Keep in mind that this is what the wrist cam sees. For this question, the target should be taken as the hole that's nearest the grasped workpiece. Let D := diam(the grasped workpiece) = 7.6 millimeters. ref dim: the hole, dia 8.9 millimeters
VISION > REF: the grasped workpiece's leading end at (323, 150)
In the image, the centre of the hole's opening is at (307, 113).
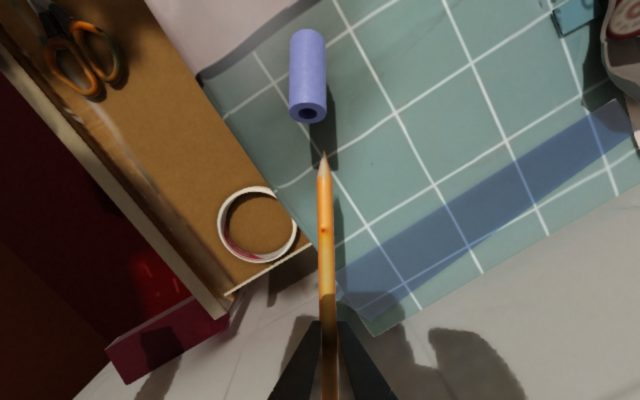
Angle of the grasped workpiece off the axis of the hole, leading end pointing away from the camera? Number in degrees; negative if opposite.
-4
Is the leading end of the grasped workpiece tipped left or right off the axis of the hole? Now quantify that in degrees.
1° left
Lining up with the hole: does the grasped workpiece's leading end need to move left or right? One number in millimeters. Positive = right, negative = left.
-7
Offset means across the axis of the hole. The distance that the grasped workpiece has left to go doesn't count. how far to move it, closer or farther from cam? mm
closer, 5 mm
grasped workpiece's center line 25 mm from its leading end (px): (324, 202)
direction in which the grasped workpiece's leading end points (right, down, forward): [-0.02, -1.00, 0.08]
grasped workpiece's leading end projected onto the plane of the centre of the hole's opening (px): (323, 119)
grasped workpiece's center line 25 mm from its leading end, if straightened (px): (324, 202)
